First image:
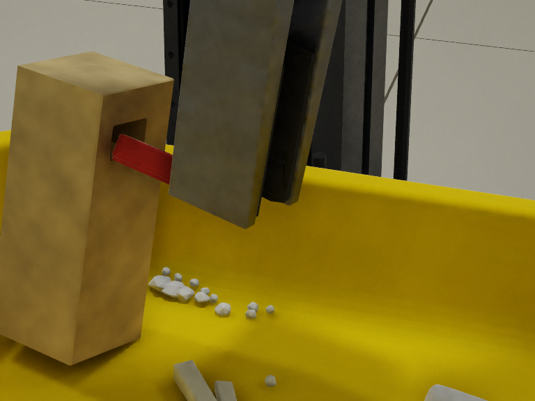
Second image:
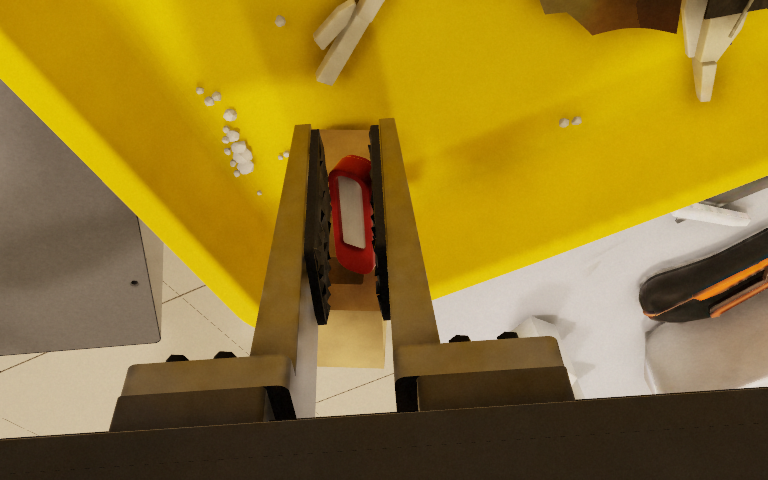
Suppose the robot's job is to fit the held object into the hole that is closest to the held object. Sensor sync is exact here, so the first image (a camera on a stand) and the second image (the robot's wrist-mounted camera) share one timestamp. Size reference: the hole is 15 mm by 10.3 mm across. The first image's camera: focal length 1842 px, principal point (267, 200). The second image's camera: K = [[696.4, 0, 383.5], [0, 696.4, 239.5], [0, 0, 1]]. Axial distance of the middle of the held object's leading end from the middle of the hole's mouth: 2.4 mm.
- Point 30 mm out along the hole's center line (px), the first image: (214, 170)

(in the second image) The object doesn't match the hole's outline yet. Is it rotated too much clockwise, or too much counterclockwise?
It's rotated too much clockwise.
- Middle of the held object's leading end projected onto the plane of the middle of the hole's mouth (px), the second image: (360, 269)

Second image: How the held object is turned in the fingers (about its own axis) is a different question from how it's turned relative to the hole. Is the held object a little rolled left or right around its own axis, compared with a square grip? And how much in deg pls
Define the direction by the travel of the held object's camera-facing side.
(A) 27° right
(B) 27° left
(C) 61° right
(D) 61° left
B
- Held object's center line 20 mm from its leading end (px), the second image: (356, 215)

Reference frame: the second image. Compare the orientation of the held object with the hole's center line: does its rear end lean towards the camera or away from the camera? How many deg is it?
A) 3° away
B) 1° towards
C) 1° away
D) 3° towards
A
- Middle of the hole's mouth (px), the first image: (128, 139)
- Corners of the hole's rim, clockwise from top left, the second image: (316, 256), (365, 257), (362, 284), (312, 283)
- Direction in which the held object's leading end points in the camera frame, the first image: [-0.81, -0.35, 0.48]
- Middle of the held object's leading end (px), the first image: (120, 147)
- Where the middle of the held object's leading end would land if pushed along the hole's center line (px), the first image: (113, 144)

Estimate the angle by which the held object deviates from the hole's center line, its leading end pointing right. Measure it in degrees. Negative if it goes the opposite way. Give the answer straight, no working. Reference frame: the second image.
0
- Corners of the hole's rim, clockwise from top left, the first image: (113, 126), (147, 117), (143, 152), (108, 161)
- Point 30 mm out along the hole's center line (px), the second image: (331, 199)
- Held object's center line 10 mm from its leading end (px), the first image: (148, 159)
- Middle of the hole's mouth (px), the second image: (339, 270)

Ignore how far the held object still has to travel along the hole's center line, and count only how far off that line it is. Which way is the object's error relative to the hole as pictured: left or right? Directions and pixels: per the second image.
Right

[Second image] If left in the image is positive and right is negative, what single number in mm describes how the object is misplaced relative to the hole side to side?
-6 mm
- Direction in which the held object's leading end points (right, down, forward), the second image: [0.03, 0.70, 0.71]
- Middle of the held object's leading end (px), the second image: (360, 264)
